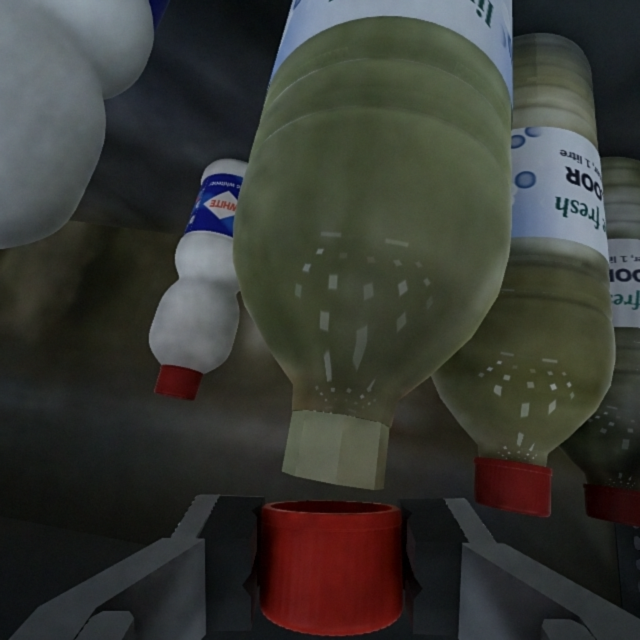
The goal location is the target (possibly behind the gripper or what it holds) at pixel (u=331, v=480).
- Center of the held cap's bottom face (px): (331, 506)
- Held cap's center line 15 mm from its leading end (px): (330, 586)
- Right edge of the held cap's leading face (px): (401, 507)
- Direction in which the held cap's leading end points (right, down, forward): [0.01, -0.93, 0.36]
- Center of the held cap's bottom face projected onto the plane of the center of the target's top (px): (334, 483)
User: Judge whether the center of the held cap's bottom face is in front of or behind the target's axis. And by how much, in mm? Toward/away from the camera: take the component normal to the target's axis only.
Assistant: Unclear from this view: somewhere between 17.0 mm in front and 1.0 mm behind. I'd look again from closer, or from another side.
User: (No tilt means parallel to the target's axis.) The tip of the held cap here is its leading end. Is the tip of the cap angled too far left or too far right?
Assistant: Too far left
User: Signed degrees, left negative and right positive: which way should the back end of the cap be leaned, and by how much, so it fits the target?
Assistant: -8.7°
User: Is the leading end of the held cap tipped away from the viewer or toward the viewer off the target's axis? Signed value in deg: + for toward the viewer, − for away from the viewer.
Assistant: -1.2
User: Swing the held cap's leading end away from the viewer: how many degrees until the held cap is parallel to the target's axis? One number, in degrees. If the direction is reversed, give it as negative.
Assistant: -1.2
